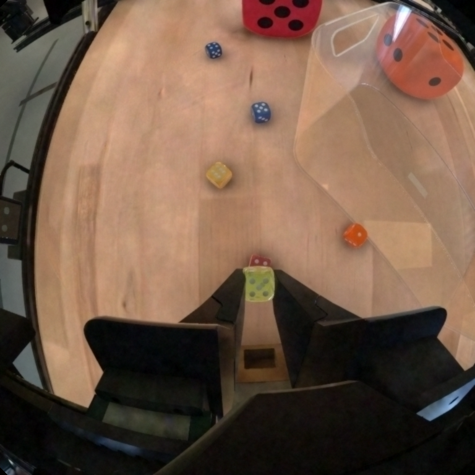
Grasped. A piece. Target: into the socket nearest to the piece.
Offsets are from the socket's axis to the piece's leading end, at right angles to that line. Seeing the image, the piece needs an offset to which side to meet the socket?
The right
